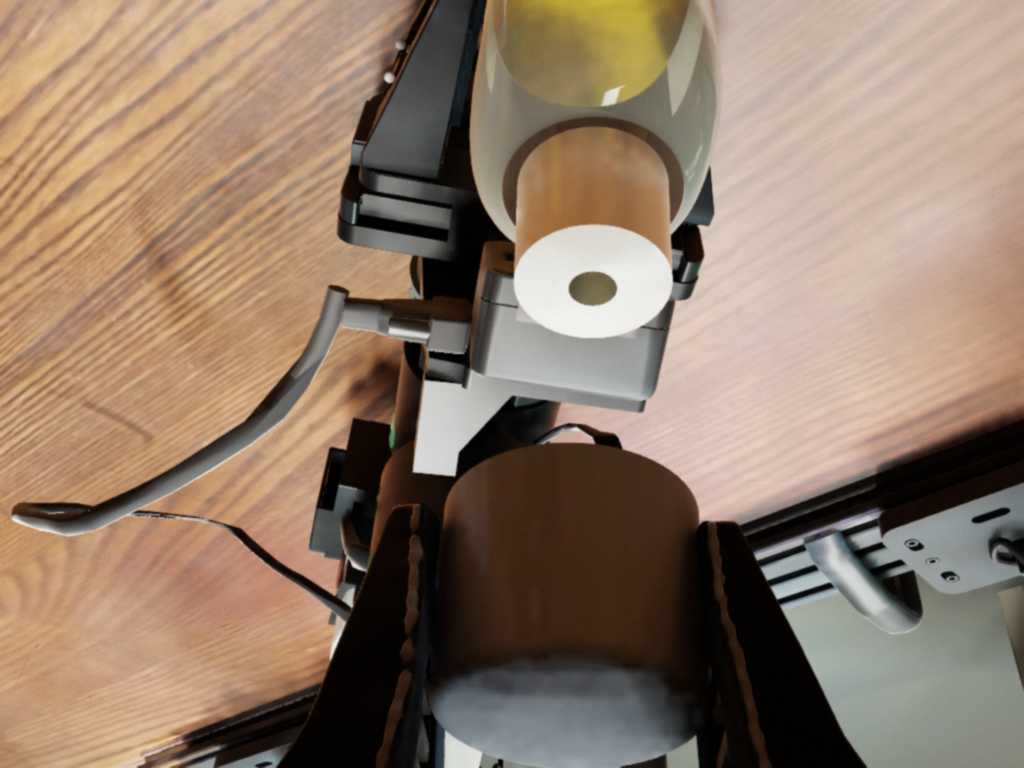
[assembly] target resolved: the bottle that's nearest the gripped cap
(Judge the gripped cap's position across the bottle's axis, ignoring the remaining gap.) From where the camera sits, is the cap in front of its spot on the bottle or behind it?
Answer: in front

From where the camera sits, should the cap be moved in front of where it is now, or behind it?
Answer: behind

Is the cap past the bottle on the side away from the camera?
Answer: No

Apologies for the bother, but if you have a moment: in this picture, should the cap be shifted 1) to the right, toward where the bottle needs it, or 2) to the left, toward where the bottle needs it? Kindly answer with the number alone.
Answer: 1
